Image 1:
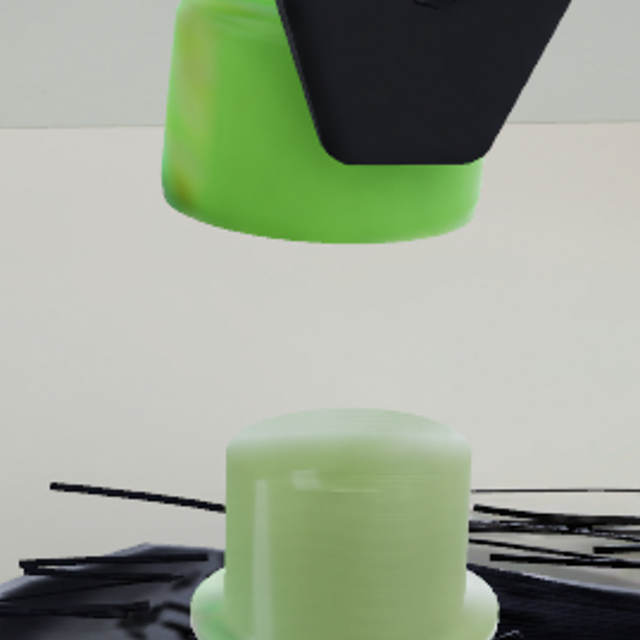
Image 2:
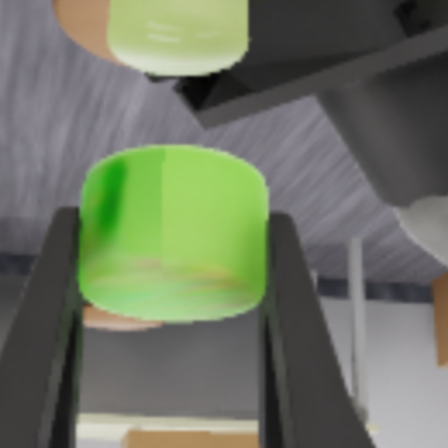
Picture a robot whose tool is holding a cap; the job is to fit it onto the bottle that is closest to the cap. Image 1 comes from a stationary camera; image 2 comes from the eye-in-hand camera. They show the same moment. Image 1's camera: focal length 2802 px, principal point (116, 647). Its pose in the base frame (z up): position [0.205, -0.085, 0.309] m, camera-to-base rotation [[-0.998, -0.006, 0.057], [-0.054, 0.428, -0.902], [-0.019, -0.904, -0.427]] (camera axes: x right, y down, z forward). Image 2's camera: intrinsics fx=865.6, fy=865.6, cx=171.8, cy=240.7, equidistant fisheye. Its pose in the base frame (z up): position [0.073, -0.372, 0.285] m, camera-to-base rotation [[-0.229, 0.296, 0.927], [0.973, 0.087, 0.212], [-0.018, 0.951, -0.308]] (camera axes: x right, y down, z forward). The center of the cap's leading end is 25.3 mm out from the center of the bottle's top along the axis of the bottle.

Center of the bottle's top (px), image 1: (348, 448)
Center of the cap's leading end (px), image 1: (318, 200)
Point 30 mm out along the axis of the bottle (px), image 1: (354, 149)
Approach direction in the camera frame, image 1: [0.02, 0.90, 0.43]
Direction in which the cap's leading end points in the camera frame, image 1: [-0.04, 0.91, 0.41]
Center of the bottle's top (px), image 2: (177, 43)
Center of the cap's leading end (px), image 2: (175, 187)
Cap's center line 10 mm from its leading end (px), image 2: (173, 244)
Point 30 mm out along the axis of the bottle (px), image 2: (175, 207)
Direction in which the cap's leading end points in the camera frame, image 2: [0.03, -0.93, 0.37]
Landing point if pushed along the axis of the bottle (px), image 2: (177, 53)
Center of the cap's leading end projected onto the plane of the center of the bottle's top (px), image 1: (315, 451)
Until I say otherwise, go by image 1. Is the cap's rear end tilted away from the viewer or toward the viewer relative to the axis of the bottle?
Away
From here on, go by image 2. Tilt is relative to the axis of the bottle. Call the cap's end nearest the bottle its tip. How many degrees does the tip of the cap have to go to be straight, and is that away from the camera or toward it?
4°, toward the camera
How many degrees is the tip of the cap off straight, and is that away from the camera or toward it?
4°, away from the camera
